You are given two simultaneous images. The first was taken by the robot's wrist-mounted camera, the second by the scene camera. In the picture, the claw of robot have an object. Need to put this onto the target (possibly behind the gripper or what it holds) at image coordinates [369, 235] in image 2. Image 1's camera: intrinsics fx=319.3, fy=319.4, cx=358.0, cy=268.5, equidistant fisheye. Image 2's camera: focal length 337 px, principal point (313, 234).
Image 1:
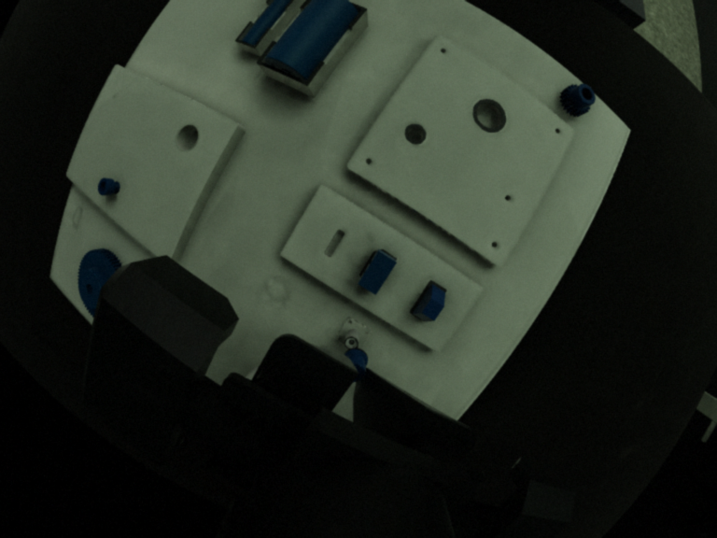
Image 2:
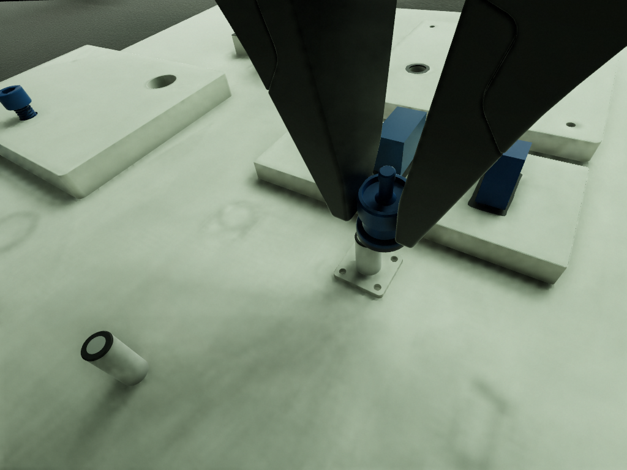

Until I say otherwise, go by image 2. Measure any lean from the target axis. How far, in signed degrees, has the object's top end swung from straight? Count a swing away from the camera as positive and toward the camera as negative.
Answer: -7.9°

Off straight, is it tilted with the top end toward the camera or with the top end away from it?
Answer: Top toward

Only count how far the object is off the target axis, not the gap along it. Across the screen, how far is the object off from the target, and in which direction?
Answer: 4 mm to the right

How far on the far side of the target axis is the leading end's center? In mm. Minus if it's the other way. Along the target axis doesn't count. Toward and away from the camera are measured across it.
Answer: -5

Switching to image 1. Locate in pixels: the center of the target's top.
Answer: (351, 343)

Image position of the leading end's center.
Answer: (355, 358)

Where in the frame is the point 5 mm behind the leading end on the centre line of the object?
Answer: (354, 362)

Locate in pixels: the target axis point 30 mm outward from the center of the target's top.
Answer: (346, 365)

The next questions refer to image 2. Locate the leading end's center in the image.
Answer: (383, 229)

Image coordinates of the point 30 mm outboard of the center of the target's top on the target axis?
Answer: (370, 149)

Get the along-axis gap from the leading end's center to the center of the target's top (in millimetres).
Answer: 9

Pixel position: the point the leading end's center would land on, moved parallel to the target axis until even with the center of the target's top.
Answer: (382, 250)

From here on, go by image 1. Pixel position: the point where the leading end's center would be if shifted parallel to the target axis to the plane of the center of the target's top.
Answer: (356, 352)
